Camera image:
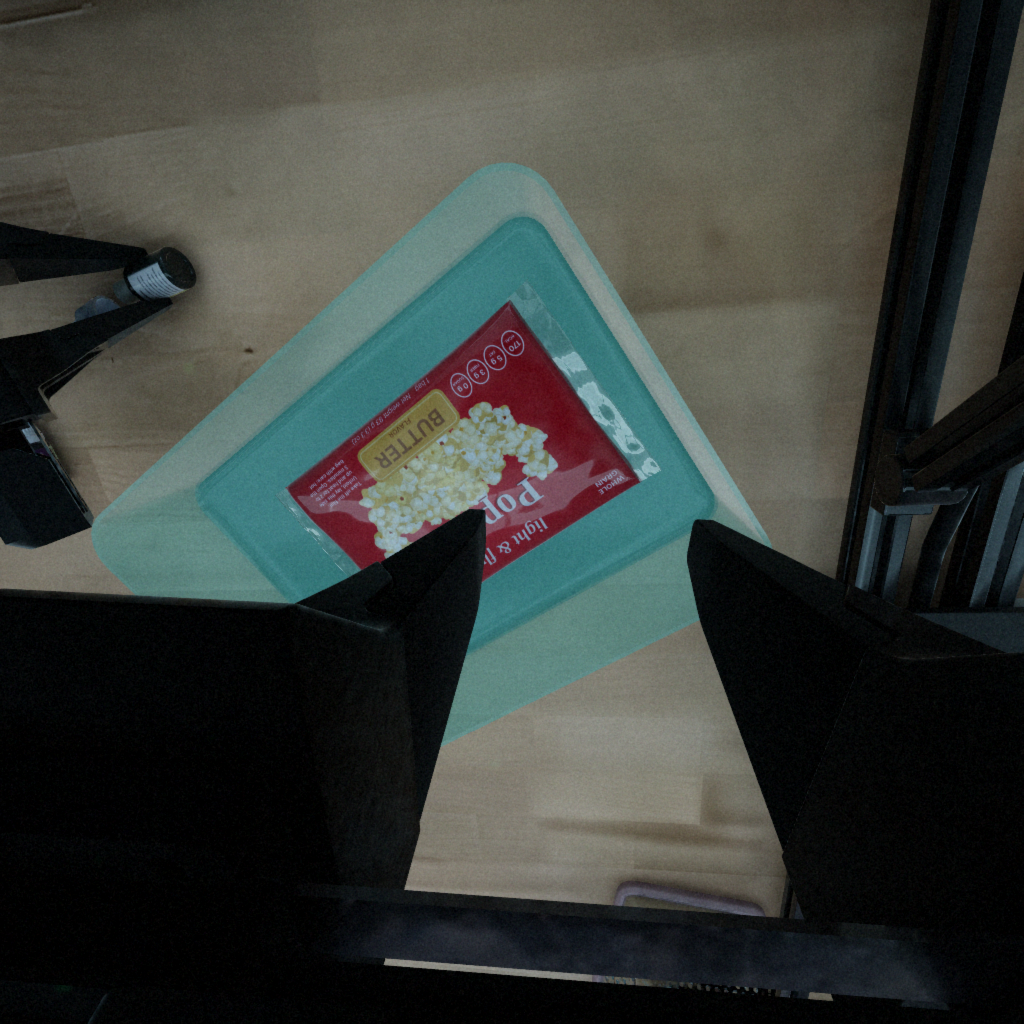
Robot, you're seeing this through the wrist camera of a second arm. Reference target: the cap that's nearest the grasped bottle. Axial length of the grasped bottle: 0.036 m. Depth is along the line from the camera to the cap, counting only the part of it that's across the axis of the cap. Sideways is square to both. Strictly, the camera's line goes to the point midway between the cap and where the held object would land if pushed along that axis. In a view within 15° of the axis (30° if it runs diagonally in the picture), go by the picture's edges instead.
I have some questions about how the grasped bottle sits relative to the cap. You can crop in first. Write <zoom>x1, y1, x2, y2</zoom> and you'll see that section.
<zoom>50, 200, 210, 360</zoom>
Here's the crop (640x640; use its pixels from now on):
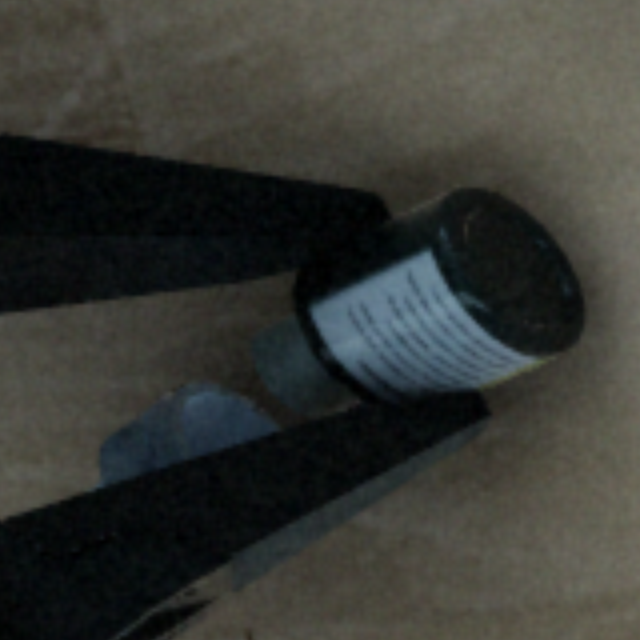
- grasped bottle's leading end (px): (296, 372)
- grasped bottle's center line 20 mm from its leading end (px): (418, 315)
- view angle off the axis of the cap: 50.2°
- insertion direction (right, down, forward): [-0.94, 0.26, 0.22]
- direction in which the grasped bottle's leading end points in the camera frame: [-0.93, 0.22, 0.28]
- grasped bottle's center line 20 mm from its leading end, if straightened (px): (426, 313)
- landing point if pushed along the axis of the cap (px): (219, 407)

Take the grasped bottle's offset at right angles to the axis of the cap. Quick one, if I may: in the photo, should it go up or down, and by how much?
Down, 5 mm

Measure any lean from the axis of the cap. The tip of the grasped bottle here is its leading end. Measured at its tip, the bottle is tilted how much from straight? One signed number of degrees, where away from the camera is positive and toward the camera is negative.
+4.1°
